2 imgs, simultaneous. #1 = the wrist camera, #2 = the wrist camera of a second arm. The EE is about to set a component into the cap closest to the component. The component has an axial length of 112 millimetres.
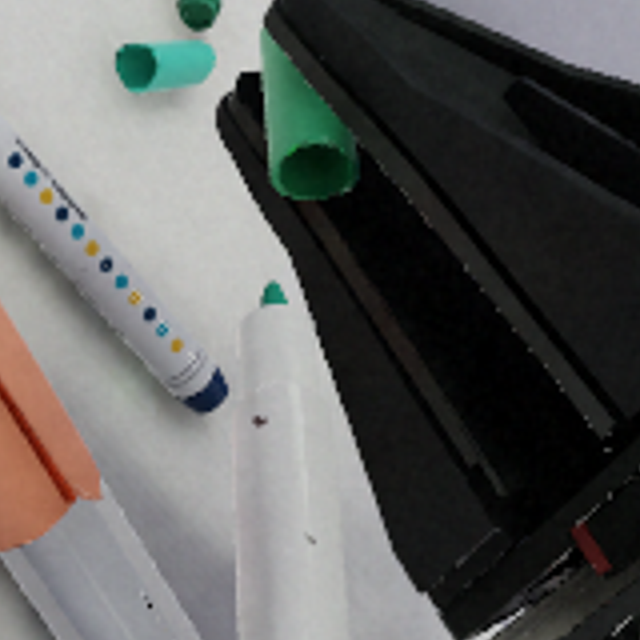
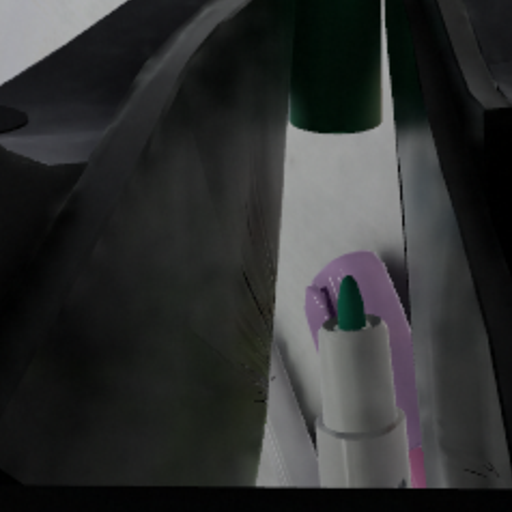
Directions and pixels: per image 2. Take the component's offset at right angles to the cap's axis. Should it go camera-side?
Yes.
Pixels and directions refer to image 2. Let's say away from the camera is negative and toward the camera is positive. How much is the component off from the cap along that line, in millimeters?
-7.0 mm
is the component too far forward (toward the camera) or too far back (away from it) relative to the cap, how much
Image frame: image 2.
too far back, 7.0 mm
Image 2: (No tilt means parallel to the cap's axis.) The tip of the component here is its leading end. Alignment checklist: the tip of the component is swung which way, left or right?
left
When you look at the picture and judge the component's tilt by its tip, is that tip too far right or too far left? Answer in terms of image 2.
The tip is too far left.
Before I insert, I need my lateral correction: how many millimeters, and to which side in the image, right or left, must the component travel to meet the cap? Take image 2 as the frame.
1.6 mm, left
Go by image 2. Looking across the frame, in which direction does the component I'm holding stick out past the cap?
To the right.
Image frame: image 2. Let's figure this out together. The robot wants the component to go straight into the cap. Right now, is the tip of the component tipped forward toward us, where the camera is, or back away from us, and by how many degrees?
Back away from us, 3 degrees.
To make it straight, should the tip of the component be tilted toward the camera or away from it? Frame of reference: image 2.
The tip should be tilted 3° toward the camera.
